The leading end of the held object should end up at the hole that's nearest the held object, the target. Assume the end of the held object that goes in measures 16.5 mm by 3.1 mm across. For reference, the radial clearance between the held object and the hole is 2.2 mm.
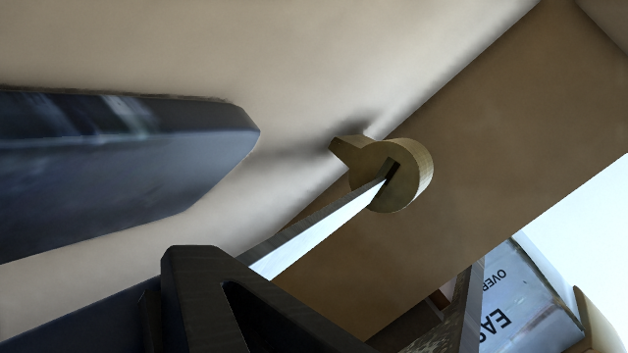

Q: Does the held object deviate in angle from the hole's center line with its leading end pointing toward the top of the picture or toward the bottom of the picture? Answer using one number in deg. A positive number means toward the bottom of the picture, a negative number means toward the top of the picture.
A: -1

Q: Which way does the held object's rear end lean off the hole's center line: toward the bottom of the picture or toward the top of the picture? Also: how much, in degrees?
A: Down, 1 degree

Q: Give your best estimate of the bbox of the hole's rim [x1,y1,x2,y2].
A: [365, 155, 401, 199]

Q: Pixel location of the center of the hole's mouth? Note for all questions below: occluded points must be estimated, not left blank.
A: (383, 177)

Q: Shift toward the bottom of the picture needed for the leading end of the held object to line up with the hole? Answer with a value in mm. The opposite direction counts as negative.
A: -5.8

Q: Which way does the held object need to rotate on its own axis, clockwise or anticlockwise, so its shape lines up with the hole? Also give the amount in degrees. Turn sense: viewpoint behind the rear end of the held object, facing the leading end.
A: Anticlockwise, 2 degrees

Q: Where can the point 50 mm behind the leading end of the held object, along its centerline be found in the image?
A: (348, 207)

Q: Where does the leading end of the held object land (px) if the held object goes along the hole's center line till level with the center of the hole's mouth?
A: (376, 189)

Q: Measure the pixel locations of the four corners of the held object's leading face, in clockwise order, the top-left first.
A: (381, 175), (386, 178), (369, 203), (364, 200)

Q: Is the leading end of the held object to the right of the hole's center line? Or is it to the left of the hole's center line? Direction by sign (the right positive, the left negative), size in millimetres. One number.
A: -3.1

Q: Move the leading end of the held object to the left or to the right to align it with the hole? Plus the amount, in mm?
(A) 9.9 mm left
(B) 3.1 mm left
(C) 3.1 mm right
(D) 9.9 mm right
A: C

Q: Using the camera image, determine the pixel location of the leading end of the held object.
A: (375, 189)
